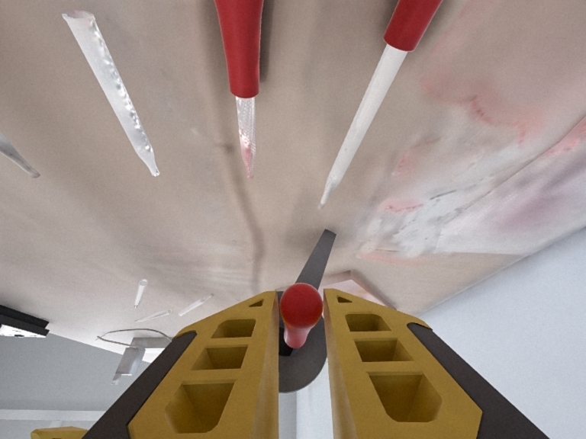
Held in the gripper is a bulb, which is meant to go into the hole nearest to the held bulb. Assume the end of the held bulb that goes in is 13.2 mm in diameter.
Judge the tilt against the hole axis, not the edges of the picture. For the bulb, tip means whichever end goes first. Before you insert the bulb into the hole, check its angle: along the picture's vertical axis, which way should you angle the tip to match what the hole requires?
Up
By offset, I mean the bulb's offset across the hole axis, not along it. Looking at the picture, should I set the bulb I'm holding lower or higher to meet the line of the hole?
higher
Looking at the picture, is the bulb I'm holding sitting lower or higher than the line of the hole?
lower
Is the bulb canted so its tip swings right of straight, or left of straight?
Right
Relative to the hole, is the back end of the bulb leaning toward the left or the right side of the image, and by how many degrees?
Toward the left side, 7 degrees
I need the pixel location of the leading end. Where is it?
(295, 336)
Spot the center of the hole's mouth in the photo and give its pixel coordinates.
(285, 335)
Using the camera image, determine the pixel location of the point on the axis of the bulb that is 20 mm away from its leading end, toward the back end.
(298, 319)
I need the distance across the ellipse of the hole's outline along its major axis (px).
40
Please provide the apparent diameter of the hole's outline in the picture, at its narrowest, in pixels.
36
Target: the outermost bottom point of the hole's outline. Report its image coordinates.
(284, 356)
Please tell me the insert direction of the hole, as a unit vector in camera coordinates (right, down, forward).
[-0.19, 0.61, 0.77]
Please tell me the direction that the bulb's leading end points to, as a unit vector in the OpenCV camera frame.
[-0.06, 0.71, 0.70]
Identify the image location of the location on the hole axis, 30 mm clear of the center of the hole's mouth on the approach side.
(297, 319)
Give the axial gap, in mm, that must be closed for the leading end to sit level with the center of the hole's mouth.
Hard to tell from nearly end-on: roughly 2 to 15 mm. A side view would settle it.
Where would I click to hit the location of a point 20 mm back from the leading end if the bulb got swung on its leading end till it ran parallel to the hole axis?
(304, 326)
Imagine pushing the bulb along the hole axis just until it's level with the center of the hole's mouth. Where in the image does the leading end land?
(293, 338)
